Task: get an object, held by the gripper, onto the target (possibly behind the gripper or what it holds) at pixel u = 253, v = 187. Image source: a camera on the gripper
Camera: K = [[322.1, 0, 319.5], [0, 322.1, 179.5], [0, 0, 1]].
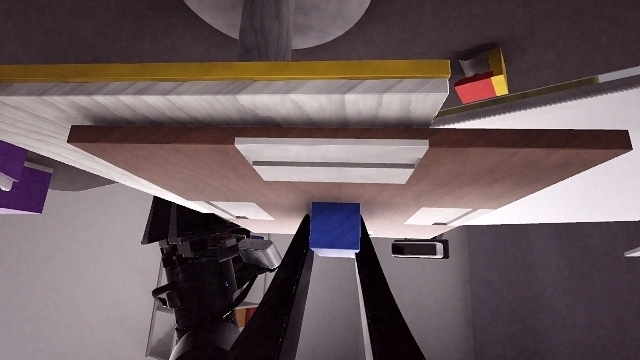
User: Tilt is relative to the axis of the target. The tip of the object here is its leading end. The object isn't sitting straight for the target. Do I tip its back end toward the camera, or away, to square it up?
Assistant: Away
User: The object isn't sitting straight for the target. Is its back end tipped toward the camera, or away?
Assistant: Toward
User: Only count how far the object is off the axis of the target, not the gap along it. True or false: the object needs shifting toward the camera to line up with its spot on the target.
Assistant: True
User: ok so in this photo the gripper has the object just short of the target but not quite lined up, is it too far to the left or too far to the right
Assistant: too far to the right
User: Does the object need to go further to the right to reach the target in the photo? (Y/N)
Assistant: N
